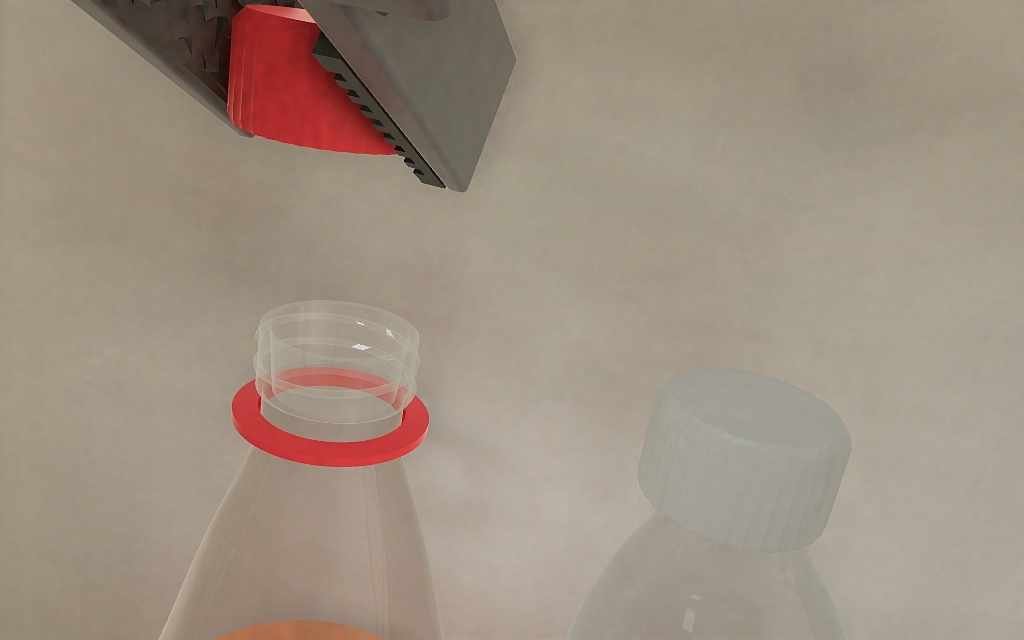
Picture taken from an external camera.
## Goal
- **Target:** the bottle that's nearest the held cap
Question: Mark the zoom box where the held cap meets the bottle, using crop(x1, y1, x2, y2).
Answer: crop(100, 40, 520, 460)
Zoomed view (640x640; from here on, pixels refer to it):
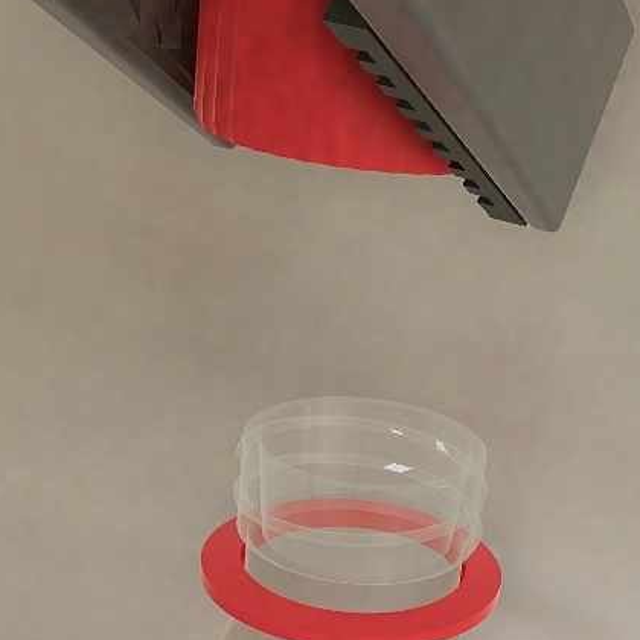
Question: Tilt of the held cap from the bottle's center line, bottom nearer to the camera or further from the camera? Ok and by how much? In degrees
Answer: nearer, 1°
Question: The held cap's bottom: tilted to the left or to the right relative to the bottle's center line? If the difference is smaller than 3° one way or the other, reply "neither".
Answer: neither
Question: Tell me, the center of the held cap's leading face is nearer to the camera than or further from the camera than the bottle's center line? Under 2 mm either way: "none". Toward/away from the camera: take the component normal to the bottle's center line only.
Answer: further
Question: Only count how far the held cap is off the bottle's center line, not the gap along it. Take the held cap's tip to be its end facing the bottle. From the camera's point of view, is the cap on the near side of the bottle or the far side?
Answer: The far side.
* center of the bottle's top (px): (367, 440)
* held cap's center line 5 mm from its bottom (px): (357, 89)
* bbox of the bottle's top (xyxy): [243, 396, 487, 491]
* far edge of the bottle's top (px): (370, 397)
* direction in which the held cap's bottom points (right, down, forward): [-0.16, 0.93, 0.34]
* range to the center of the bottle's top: 15.1 cm
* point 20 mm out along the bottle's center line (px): (387, 256)
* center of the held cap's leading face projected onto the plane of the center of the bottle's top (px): (325, 421)
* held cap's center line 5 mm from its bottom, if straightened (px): (356, 89)
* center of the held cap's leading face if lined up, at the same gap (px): (397, 154)
